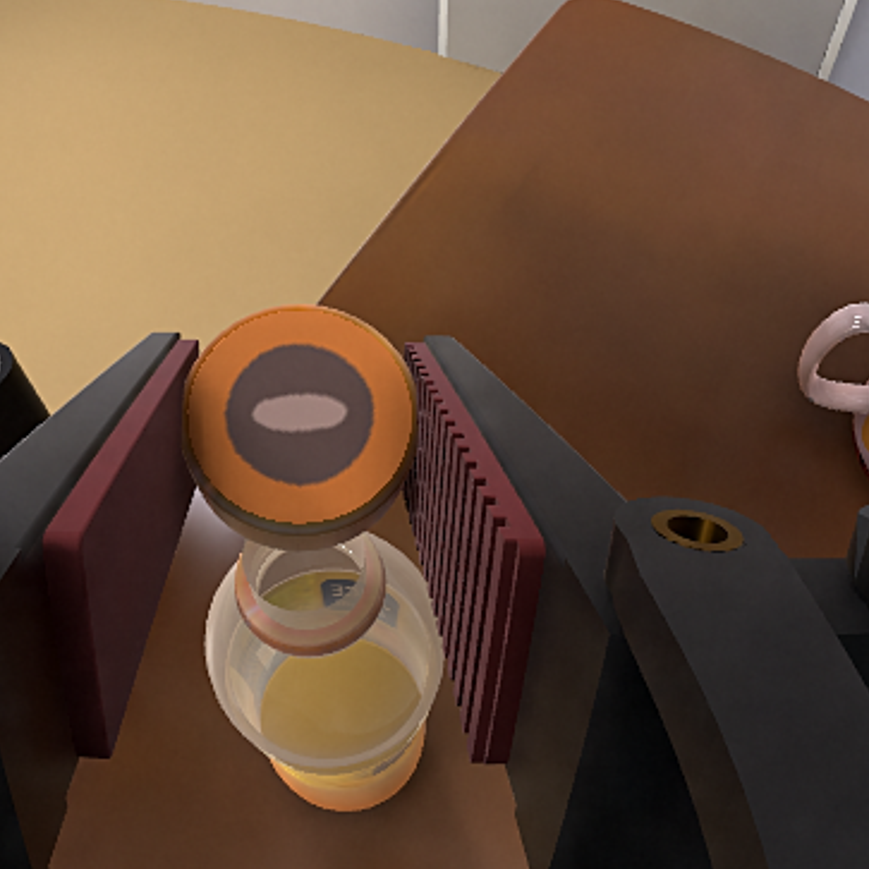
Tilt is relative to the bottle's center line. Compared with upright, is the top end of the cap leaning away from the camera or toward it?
toward
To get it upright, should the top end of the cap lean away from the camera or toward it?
away
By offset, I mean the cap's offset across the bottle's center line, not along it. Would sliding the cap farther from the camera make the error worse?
No
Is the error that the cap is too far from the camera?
No
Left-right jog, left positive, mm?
3.3 mm
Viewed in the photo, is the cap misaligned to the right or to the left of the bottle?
Right
